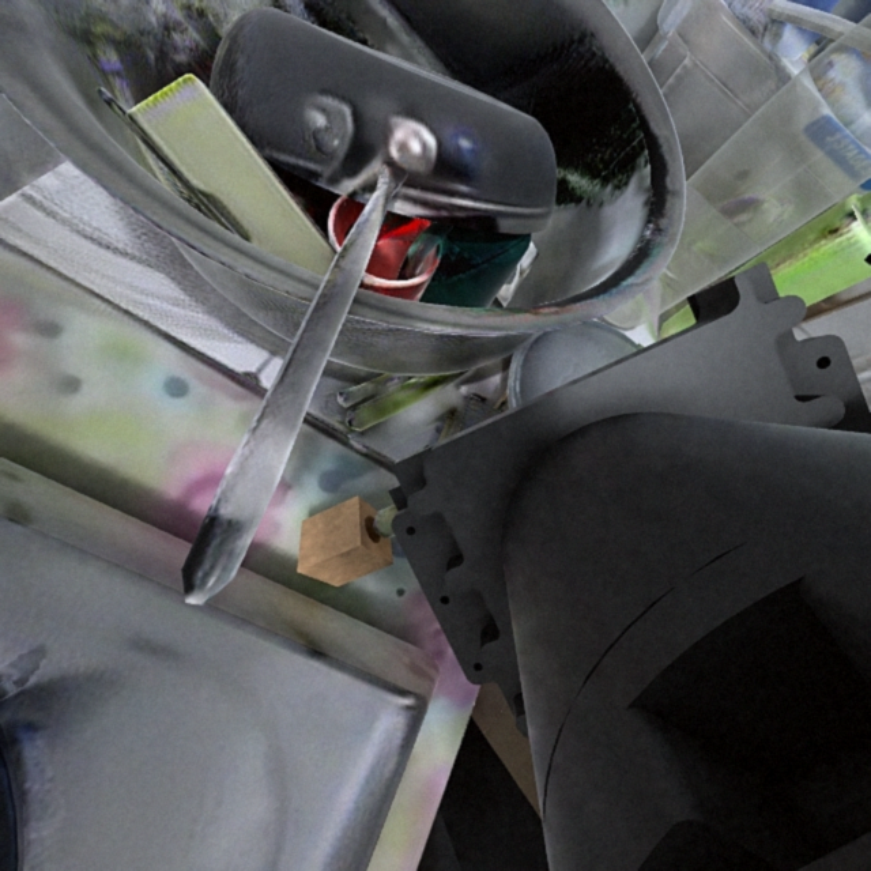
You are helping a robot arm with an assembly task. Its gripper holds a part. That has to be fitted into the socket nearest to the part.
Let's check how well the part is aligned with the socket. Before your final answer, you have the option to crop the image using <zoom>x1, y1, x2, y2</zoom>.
<zoom>310, 470, 450, 610</zoom>
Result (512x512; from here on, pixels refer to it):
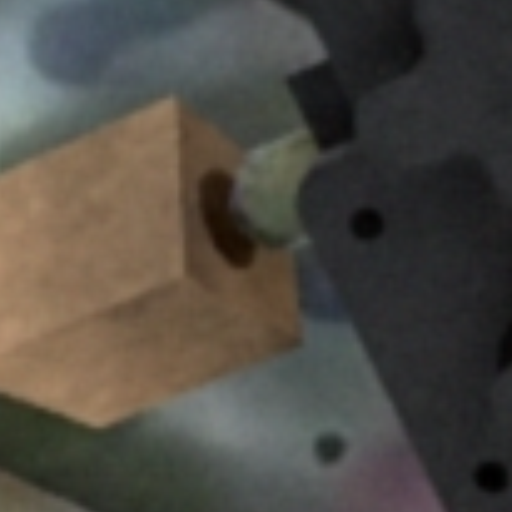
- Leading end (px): [240, 213]
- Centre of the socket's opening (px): [228, 217]
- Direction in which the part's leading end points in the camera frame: [-0.90, 0.42, 0.14]

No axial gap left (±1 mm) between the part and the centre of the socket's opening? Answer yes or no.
No
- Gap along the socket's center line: 2.9 mm
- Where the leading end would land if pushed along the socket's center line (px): [224, 220]
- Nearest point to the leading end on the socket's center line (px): [244, 210]

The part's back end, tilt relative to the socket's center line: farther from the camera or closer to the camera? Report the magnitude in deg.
1.1° farther
